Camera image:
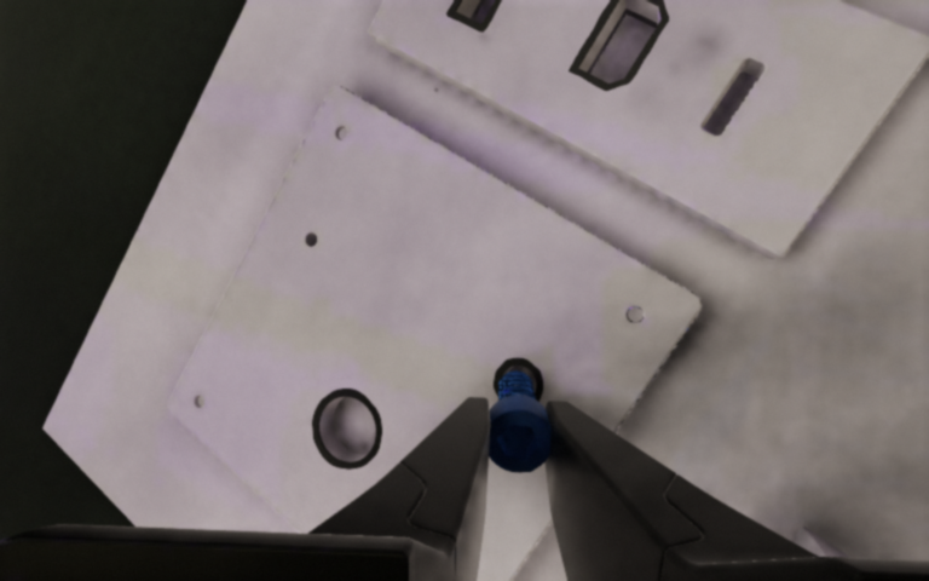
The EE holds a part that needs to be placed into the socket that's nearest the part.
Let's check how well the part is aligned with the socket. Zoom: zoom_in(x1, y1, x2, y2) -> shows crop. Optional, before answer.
zoom_in(450, 320, 580, 450)
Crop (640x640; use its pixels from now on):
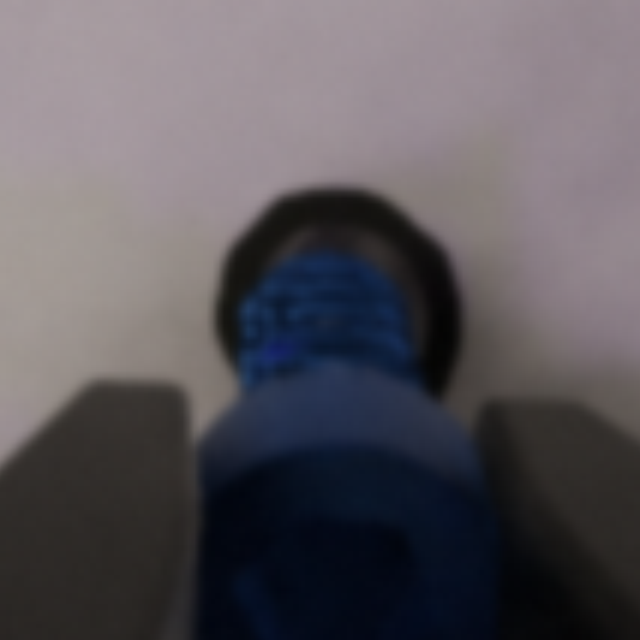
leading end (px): [325, 327]
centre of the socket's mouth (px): [336, 316]
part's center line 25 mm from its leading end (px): [340, 568]
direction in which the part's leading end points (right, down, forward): [0.07, -0.20, 0.98]
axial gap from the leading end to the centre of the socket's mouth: 2 mm
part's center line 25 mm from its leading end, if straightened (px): [183, 431]
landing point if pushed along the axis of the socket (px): [334, 321]
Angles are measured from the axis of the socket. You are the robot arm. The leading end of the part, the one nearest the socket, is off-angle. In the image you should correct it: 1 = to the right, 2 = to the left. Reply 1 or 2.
1
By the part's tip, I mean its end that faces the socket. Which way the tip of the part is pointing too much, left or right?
It points too much to the left.
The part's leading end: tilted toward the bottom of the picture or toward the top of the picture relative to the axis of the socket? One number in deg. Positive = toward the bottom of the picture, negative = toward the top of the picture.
-12
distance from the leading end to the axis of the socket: 0 mm
